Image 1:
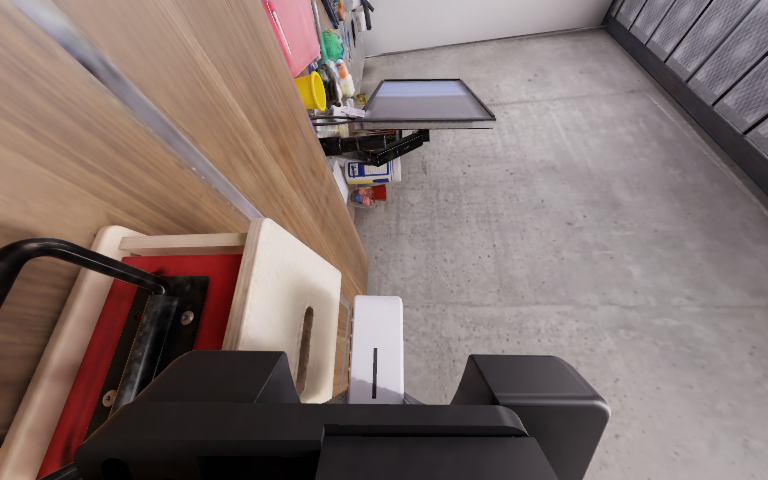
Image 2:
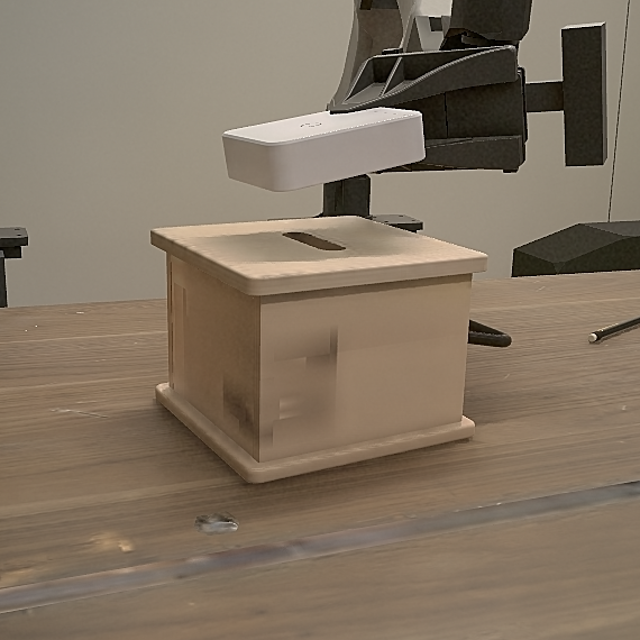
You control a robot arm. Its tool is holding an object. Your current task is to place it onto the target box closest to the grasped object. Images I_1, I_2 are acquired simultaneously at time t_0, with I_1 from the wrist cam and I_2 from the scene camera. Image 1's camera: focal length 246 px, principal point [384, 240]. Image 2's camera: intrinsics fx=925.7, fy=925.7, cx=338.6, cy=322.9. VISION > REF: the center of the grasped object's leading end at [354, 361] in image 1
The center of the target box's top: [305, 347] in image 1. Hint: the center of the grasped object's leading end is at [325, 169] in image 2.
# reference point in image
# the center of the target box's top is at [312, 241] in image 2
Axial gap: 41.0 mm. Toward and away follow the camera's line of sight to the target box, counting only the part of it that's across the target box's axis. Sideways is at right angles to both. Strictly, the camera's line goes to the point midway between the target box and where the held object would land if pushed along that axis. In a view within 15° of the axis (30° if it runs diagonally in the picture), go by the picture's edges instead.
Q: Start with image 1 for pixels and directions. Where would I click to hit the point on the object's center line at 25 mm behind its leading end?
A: [391, 361]
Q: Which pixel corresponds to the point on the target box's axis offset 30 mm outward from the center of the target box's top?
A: [344, 349]
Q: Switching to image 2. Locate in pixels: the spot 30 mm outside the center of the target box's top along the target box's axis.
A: [313, 190]
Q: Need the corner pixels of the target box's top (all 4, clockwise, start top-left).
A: [146, 228], [355, 214], [493, 255], [250, 278]
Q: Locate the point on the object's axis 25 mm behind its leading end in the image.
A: [320, 126]
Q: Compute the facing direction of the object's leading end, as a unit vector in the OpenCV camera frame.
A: [0.12, 0.93, 0.35]
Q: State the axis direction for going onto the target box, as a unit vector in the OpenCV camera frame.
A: [-0.03, 0.96, 0.27]
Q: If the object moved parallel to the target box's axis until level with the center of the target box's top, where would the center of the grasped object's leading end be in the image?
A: [324, 237]
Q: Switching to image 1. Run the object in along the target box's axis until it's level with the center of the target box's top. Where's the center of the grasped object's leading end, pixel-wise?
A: [297, 359]
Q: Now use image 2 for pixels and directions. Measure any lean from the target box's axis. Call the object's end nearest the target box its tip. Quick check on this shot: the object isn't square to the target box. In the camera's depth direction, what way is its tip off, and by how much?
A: Away from the camera, 5°
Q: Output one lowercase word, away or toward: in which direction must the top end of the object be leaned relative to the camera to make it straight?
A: away
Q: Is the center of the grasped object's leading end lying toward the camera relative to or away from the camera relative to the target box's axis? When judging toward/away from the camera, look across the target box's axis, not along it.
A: away
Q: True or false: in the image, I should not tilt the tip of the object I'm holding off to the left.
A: False
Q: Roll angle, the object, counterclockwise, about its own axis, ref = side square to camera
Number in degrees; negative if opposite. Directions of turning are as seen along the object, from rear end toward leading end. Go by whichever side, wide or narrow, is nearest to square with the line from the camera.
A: +28
